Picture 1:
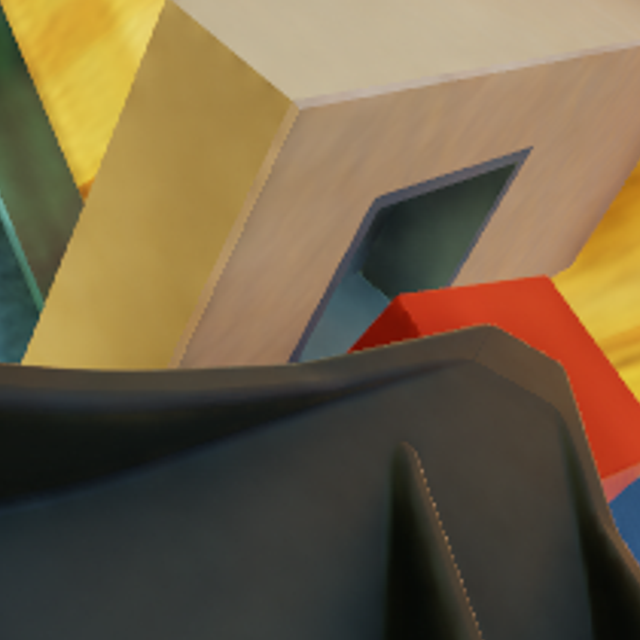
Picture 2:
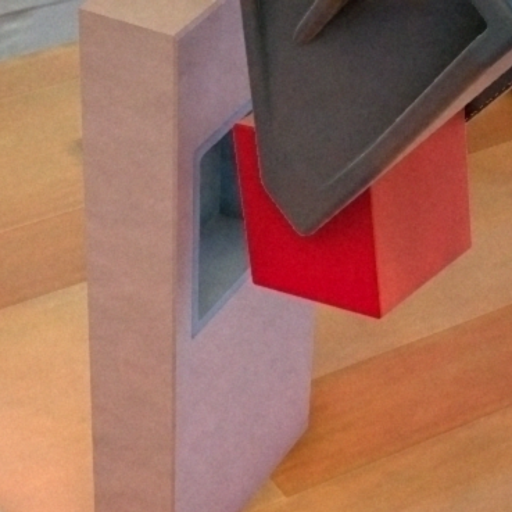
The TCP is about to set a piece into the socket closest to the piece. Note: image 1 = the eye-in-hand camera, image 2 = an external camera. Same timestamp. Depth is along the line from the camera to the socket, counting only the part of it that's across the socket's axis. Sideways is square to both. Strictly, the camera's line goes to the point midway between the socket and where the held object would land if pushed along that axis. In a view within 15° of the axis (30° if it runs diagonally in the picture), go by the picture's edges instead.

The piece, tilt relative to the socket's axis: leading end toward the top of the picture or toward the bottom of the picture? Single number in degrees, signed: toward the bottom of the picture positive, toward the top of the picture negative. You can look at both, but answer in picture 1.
-14

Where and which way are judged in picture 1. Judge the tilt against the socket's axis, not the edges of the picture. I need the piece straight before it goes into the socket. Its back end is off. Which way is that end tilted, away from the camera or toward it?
Toward the camera.

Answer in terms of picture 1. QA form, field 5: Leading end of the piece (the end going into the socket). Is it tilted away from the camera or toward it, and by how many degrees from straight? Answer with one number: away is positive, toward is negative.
4°

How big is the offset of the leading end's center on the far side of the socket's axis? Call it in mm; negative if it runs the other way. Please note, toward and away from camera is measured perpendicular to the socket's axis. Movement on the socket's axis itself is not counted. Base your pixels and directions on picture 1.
-7.0

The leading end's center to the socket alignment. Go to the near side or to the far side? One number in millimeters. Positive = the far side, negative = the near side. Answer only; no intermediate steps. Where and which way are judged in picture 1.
7.0

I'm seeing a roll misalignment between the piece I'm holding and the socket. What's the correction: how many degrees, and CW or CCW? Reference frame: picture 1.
2° CCW

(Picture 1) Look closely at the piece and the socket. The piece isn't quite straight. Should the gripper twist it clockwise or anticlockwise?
anticlockwise
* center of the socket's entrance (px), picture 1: (402, 276)
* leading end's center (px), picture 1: (413, 351)
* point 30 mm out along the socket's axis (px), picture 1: (568, 420)
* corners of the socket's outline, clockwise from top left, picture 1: (379, 208), (518, 161), (420, 327), (273, 405)
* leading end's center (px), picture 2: (291, 173)
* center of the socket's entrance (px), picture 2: (244, 197)
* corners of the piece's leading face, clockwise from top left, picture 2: (230, 123), (331, 63), (345, 218), (250, 285)
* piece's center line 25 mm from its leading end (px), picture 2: (408, 201)
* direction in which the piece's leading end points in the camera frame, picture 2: [-0.77, -0.23, 0.60]
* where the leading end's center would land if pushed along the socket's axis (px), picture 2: (241, 157)
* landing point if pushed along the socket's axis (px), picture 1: (358, 302)
